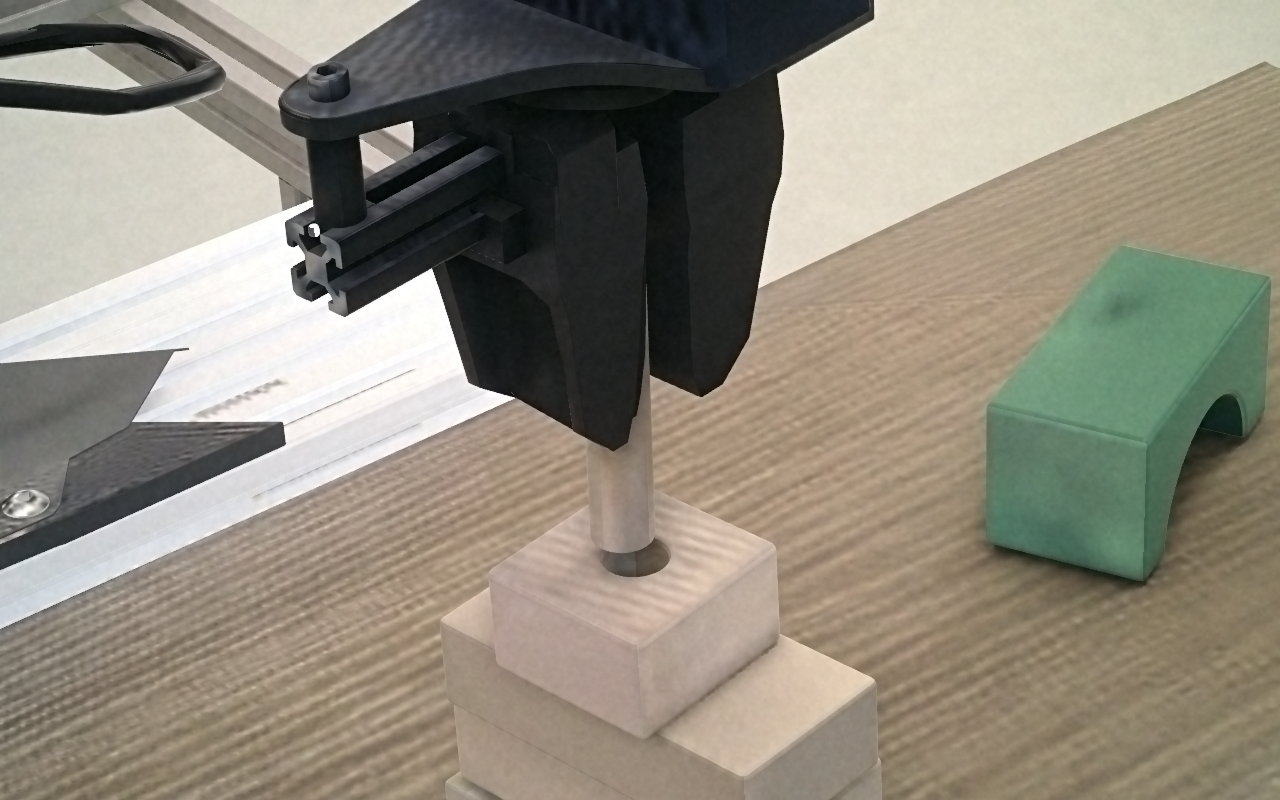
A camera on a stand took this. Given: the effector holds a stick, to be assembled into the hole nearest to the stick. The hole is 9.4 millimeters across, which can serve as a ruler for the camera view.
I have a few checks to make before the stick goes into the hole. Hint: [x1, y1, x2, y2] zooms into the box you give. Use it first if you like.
[500, 380, 720, 600]
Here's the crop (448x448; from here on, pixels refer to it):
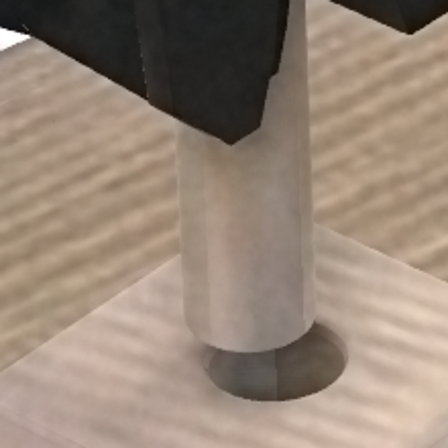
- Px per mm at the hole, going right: 14.4
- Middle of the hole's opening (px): [276, 356]

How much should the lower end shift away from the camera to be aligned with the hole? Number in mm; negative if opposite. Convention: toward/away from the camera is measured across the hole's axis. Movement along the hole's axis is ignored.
0
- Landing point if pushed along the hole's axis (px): [253, 357]
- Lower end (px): [250, 316]
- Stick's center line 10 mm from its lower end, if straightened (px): [242, 196]
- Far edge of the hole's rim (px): [273, 317]
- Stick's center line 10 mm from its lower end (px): [245, 197]

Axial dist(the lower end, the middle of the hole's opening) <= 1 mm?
No
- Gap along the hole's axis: 3 mm

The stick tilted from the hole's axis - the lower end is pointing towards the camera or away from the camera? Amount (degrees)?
Away, 1°
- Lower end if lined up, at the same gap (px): [273, 315]

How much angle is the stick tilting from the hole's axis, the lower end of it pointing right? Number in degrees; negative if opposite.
-1
